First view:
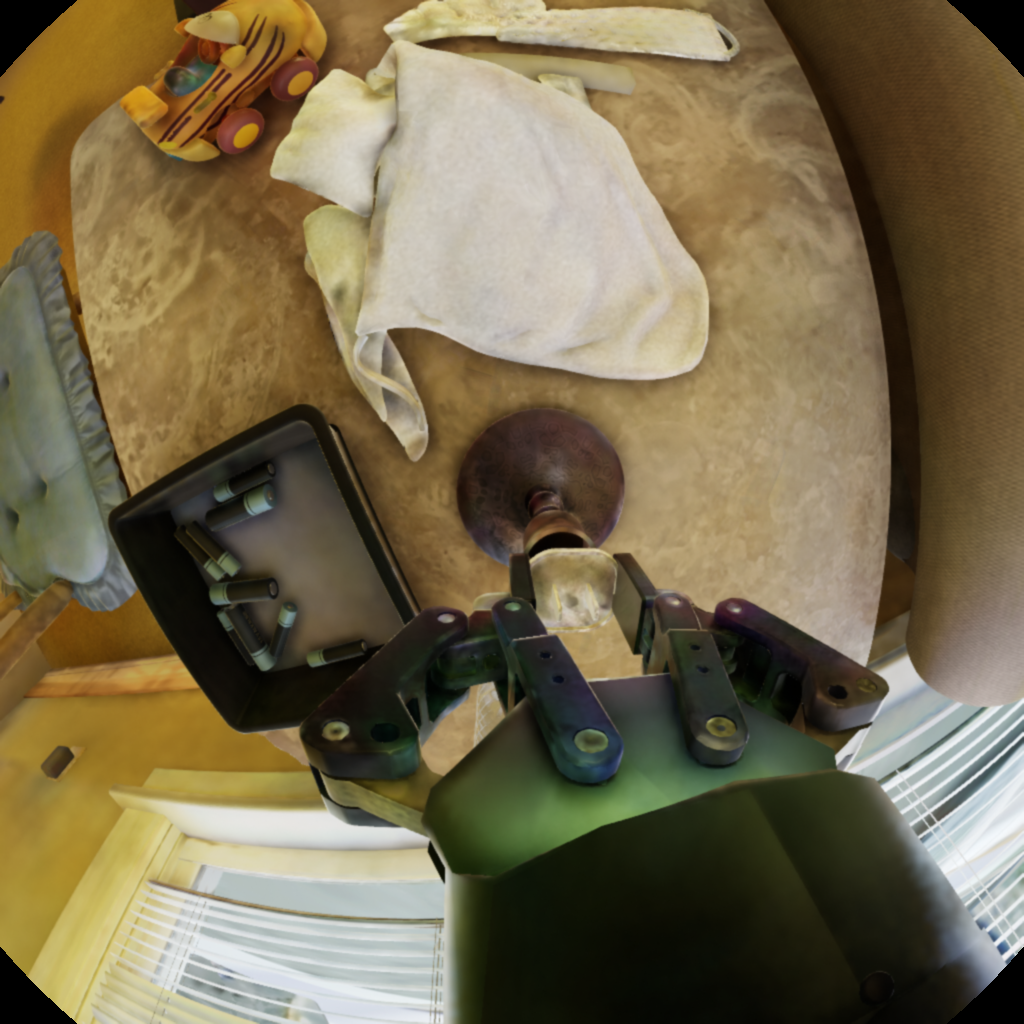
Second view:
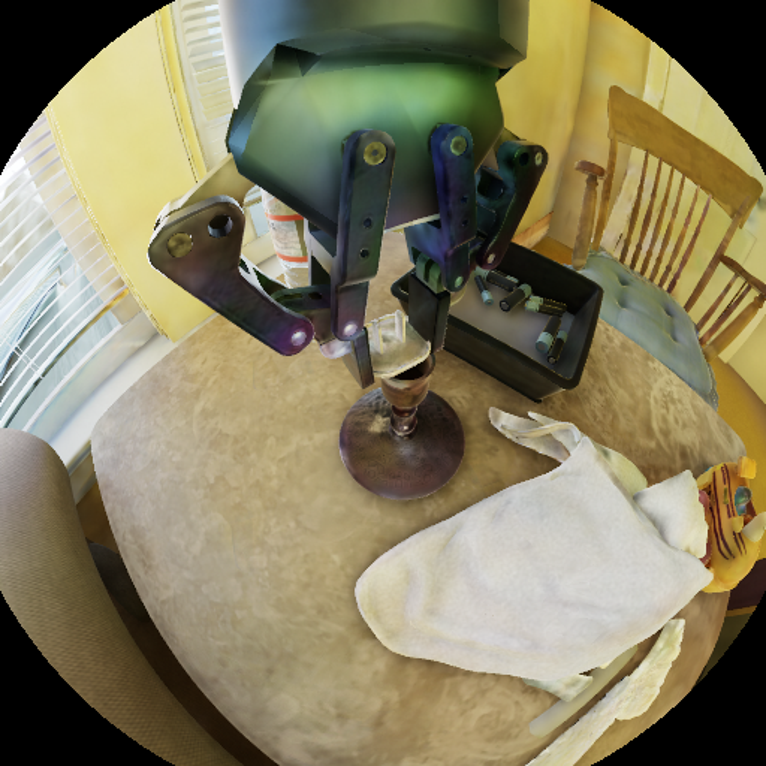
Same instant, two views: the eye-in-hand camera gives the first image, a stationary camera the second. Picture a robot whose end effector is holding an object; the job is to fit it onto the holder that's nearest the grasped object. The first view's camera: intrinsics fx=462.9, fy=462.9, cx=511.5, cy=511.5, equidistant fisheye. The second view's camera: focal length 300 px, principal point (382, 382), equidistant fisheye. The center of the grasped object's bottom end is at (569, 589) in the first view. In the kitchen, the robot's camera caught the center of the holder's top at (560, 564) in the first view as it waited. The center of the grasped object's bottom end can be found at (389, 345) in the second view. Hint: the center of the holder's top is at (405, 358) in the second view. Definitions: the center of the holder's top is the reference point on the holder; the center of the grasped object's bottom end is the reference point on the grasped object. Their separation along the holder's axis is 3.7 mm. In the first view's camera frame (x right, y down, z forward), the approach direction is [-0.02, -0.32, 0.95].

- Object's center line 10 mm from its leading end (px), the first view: (574, 602)
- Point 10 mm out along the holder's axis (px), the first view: (563, 576)
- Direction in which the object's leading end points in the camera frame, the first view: [-0.04, -0.32, 0.95]
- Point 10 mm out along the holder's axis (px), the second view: (406, 345)
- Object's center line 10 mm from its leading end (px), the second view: (389, 331)
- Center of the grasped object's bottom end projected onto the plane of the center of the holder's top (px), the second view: (390, 350)
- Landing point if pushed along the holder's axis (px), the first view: (568, 585)

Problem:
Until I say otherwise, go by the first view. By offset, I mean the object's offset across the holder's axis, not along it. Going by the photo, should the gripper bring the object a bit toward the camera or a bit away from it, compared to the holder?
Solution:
A bit toward the camera, 9.4 mm.

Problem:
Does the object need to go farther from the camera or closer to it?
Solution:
Closer to the camera, by 9.4 mm.

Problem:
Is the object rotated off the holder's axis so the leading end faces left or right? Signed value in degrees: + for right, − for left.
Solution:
-1
